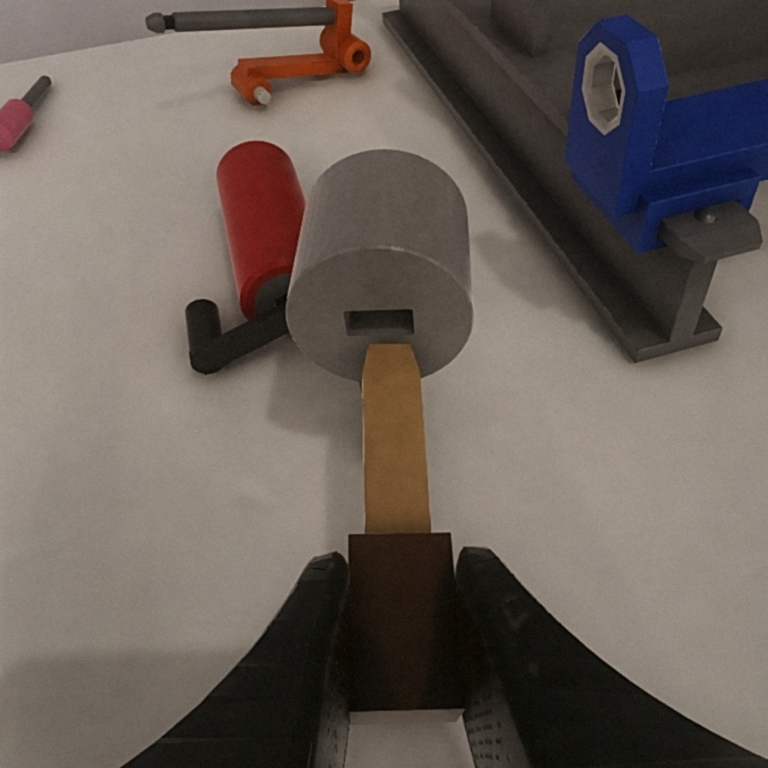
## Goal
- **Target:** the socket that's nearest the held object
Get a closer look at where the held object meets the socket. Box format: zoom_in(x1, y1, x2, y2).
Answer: zoom_in(270, 260, 550, 540)
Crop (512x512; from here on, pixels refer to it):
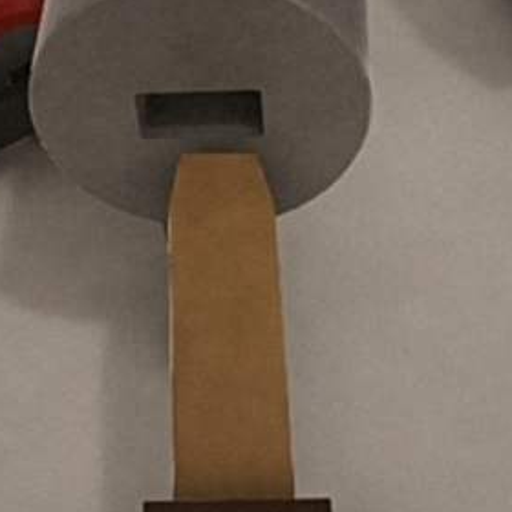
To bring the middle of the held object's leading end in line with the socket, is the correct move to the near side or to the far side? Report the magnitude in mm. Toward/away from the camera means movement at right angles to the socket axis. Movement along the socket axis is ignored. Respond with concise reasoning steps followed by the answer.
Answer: Leading end at [218, 156], socket at [199, 115]
Gap along the axis ≈ 2.2 mm
Pushed straight in, it lands at [219, 143]
Its miss has a component of 27.4 px to the far side
Scale that way ≈ 6.1 px/mm
Offset = 27.4 / 6.1 = 4.5 mm
=> 4.5 mm to the near side
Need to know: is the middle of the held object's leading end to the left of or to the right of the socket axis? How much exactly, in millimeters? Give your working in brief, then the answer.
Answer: Leading end at [218, 156], socket at [199, 115]
Gap along the axis ≈ 2.2 mm
Pushed straight in, it lands at [219, 143]
Its miss has a component of 21.1 px right
Scale that way ≈ 8.46 px/mm
Offset = 21.1 / 8.46 = 2.5 mm
=> 2.5 mm right
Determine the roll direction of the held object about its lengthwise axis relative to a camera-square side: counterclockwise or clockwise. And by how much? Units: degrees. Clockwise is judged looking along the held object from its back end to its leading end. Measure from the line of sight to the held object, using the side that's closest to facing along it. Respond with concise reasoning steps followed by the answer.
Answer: Across its leading end, its midline runs from [178, 156] to [258, 156]
Square to the camera, that would run from [178, 158] to [258, 154]
So it's rolled about 4° clockwise
=> 4 degrees clockwise
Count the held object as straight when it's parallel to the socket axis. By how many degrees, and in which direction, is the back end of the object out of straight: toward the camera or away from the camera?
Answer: 7°, away from the camera
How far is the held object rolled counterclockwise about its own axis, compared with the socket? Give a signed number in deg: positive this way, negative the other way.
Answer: -6
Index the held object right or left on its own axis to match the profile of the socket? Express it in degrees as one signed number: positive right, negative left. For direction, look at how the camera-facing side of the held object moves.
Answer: -6
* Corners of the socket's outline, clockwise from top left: [133, 93], [261, 89], [264, 136], [141, 139]
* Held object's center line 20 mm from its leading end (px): [224, 301]
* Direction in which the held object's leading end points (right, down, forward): [-0.03, -0.83, 0.56]
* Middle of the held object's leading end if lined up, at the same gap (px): [198, 128]
